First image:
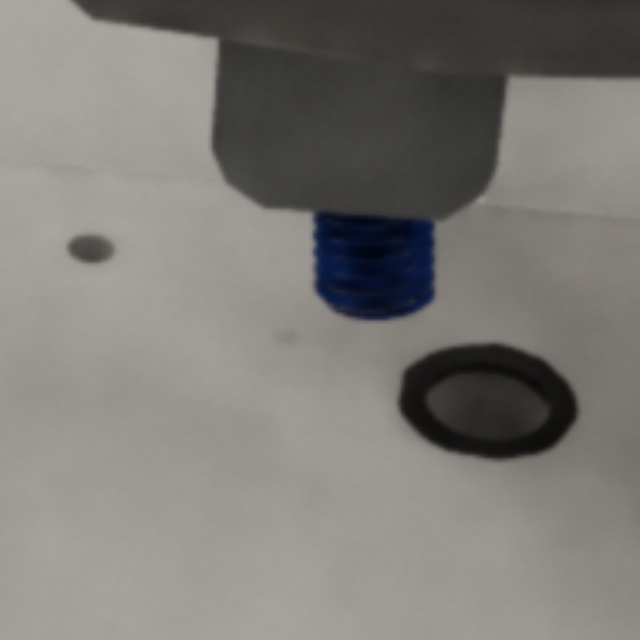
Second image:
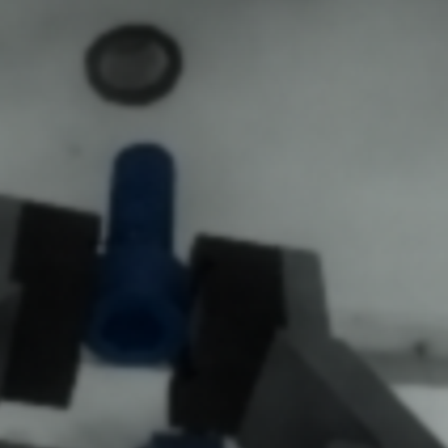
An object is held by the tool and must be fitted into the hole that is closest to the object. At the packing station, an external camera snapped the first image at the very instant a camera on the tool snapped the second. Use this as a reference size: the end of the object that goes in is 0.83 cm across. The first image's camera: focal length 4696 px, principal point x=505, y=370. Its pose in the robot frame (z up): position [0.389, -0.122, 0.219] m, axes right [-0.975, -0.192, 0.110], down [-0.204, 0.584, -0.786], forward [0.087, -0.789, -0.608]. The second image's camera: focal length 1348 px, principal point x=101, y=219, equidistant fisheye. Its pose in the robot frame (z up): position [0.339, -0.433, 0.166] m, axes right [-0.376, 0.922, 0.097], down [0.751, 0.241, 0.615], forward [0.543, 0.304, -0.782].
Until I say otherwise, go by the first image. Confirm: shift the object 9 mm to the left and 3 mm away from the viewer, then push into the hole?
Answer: No. That move goes the wrong way. Swing the object's tail end 7° to the right and 7° toward the viewer, pivoting on its leading end. Move the object 9 mm to the right and 3 mm away from the viewer. Then guide it straight in.
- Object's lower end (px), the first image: x=374, y=292
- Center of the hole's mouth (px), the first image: x=488, y=400
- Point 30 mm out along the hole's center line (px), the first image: x=537, y=47
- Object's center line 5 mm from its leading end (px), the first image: x=372, y=228
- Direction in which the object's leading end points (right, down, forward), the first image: [0.01, 0.87, 0.50]
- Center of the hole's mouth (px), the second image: x=133, y=65
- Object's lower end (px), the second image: x=144, y=167
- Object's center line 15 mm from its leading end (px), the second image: x=139, y=249
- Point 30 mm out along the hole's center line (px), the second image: x=164, y=204
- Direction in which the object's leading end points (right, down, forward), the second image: [0.06, -0.69, 0.72]
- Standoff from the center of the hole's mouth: 10 mm
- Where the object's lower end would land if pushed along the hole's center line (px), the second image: x=135, y=123
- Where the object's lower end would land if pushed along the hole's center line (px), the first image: x=361, y=407
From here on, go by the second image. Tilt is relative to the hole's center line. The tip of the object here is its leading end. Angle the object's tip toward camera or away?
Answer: away
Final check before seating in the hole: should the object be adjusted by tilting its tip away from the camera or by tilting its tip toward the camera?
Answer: It should be adjusted by tilting its tip 4° away from the camera.
